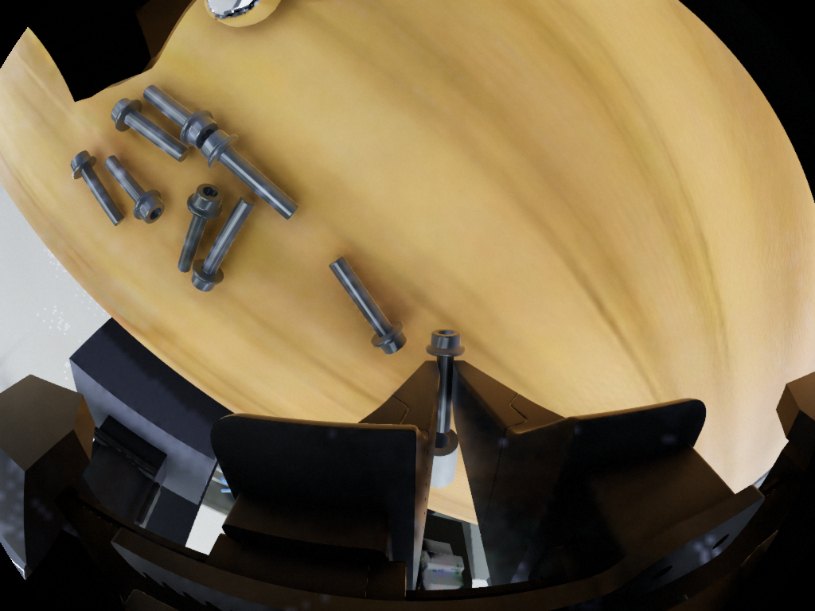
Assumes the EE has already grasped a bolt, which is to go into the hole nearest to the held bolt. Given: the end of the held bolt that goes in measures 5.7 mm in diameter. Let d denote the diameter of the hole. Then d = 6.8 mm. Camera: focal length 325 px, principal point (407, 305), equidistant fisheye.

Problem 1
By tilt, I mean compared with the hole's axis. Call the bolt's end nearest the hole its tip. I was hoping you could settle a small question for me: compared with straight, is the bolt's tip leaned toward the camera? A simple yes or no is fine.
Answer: Yes

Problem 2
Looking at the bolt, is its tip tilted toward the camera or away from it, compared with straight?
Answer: toward

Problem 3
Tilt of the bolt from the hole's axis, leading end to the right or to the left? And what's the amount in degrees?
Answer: 1° left

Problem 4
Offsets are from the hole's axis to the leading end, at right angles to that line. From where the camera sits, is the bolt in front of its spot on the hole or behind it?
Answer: behind

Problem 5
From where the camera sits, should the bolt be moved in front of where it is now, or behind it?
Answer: in front

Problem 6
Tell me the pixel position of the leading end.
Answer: (442, 429)

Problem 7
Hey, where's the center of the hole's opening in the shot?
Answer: (439, 440)

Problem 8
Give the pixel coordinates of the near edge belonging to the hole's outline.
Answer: (439, 448)

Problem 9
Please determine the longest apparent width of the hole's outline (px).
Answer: 19

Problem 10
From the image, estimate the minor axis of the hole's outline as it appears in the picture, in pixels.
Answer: 15

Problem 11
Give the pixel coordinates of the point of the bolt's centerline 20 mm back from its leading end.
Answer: (444, 379)

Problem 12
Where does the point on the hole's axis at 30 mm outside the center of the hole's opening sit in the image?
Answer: (441, 383)

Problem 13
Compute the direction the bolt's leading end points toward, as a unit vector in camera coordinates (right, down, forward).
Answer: [0.00, 0.99, 0.17]

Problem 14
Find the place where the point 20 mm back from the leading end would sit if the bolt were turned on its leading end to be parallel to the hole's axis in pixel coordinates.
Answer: (443, 391)

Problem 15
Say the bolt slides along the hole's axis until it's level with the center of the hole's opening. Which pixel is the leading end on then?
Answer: (441, 437)
